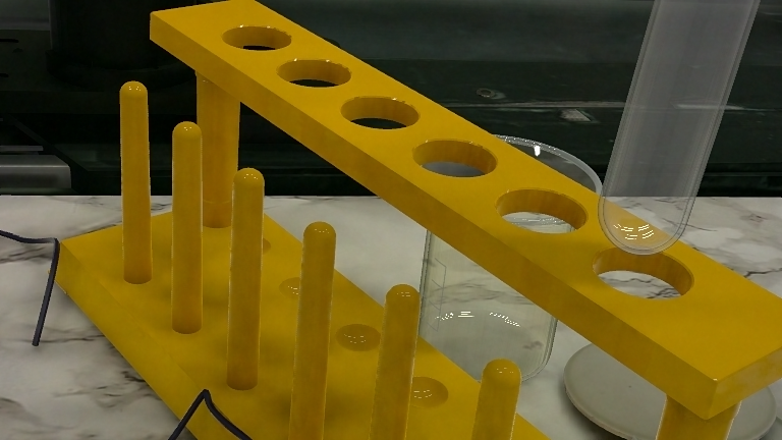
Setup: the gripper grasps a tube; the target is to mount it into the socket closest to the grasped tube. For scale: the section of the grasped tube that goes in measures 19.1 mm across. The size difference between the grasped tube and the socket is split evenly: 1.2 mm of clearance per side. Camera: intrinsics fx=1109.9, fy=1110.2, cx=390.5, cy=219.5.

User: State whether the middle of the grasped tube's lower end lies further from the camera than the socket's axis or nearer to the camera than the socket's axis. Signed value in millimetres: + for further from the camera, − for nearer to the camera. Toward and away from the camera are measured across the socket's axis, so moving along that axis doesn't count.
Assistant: 0
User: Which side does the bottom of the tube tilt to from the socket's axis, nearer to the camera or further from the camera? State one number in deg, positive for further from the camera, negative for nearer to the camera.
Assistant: -2
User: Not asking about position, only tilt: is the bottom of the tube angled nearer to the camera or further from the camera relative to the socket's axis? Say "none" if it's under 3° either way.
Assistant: none
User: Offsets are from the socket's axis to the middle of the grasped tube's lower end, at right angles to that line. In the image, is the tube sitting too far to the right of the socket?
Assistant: No
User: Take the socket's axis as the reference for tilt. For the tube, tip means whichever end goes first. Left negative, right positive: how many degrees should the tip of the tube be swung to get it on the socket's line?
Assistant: 3°
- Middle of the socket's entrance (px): [642, 271]
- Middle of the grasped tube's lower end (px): [631, 248]
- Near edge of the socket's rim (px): [637, 295]
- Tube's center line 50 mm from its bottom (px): [696, 35]
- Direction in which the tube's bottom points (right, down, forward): [-0.16, 0.87, 0.47]
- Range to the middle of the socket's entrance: 25.4 cm
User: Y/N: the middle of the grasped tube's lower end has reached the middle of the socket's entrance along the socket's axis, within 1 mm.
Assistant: No
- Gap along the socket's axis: 5 mm
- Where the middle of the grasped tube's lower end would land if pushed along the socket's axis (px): [627, 266]
